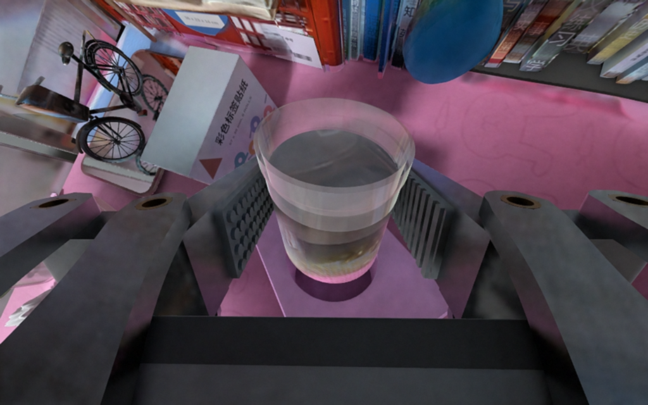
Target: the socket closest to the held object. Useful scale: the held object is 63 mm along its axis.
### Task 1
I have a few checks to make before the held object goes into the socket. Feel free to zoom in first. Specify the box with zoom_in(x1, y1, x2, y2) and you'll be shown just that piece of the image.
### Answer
zoom_in(230, 40, 470, 280)
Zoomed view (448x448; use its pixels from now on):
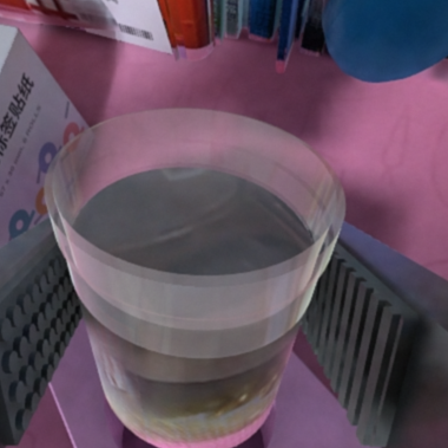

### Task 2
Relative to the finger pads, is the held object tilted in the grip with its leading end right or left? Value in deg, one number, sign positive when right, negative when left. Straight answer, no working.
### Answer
-1

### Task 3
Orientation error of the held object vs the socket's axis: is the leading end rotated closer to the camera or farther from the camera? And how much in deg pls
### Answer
closer, 1 deg

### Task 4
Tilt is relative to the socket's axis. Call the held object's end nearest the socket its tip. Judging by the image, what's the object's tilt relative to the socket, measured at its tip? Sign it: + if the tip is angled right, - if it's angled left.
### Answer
-3°

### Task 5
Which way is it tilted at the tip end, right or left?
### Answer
left

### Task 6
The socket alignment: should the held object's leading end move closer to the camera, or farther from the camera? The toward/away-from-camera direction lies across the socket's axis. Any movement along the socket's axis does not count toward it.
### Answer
closer

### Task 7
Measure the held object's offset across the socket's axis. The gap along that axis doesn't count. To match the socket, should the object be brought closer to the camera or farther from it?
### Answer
Closer

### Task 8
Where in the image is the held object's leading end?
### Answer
(186, 365)

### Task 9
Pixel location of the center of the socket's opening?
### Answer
(187, 394)

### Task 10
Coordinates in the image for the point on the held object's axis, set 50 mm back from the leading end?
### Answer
(189, 229)

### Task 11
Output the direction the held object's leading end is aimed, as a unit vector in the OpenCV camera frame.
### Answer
[0.01, 0.66, 0.75]

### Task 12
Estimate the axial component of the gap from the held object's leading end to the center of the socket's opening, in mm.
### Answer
13 mm

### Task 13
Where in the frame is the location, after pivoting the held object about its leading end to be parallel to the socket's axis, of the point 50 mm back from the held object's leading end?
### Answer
(176, 233)

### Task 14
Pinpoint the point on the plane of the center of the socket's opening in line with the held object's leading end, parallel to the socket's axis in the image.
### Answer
(188, 386)
